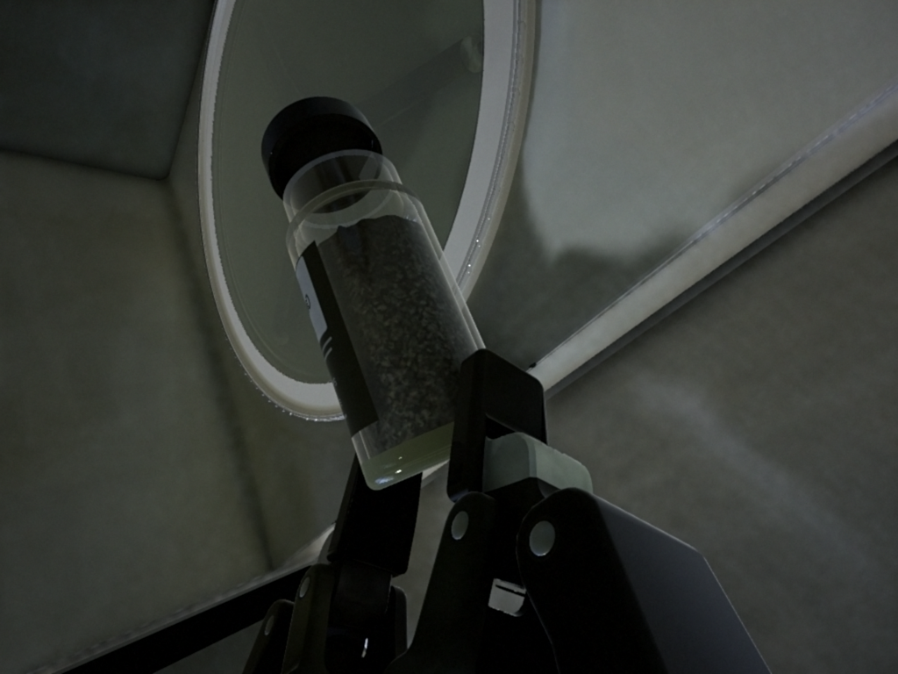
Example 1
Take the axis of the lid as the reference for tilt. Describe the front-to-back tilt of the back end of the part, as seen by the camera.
Leaning away from the camera

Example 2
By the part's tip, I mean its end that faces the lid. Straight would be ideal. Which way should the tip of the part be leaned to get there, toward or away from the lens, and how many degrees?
Away from the lens, 10°

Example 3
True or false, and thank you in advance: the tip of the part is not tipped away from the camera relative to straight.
True

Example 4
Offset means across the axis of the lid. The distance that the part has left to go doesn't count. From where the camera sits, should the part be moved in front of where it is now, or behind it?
behind

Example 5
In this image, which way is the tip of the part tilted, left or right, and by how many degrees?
Right, 4 degrees

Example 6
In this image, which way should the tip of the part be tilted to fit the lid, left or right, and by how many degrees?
Left, 4 degrees

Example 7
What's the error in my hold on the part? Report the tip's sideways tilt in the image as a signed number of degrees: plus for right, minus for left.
4°
